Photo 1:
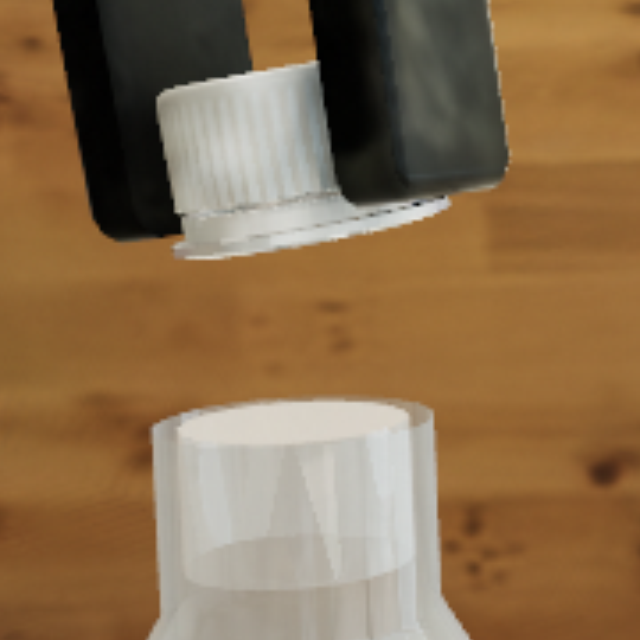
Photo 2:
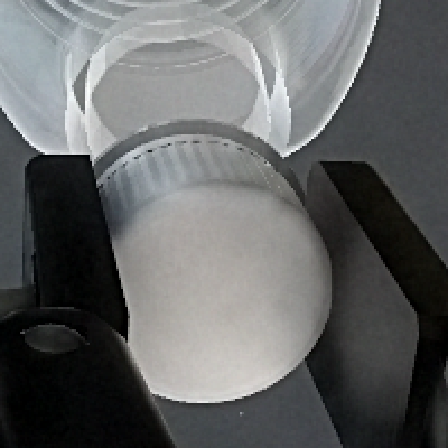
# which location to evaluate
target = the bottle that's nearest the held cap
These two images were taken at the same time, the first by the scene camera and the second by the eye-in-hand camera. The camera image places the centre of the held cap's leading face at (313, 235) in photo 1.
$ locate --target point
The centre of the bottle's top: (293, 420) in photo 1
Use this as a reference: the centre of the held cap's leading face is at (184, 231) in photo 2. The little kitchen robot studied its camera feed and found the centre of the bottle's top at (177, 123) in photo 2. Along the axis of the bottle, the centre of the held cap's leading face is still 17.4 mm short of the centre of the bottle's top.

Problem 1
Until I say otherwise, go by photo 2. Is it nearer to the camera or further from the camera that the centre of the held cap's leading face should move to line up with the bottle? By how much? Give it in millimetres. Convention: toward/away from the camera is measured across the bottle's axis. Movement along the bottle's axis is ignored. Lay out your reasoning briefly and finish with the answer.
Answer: Photo 2: leading end at (184, 231), bottle at (177, 123)
Photo 1: leading end at (313, 235), bottle at (293, 420)
Let g be the gap along the axis, d the offset away from photo 2's camera, and s the offset to the right in photo 2
s ≈ -0.2 mm
In photo 2 it looks 12.0 mm out along the axis: 0.4 g + 0.91 d = 12.0
In photo 1 it looks 18.0 mm out along the axis: 0.98 g + 0.16 d + 0.08 s = 18.0
Solving: g = 17.5 mm, d = 5.5 mm
Answer: 5.5 mm nearer
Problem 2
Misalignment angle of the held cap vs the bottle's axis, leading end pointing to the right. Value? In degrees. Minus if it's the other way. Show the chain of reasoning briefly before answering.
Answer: Leading end at (184, 231)
10 mm back along its center line: (200, 270)
If it were straight, that would be at (188, 275)
The difference has a component of 12.5 px to the right
At about 9.62 px/mm, that's 12.5 / 9.62 = 1.3 mm
Its rear end leans asin(1.3 / 10) = 7° that way, so its leading end points to the left
Answer: -7
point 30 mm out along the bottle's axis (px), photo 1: (279, 109)
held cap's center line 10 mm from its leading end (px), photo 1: (295, 135)
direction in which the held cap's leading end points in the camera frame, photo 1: [0.17, 0.98, 0.05]
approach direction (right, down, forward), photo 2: [0.12, -0.37, 0.92]
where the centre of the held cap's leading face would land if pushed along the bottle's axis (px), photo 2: (178, 164)
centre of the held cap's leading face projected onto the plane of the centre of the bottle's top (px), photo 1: (321, 410)
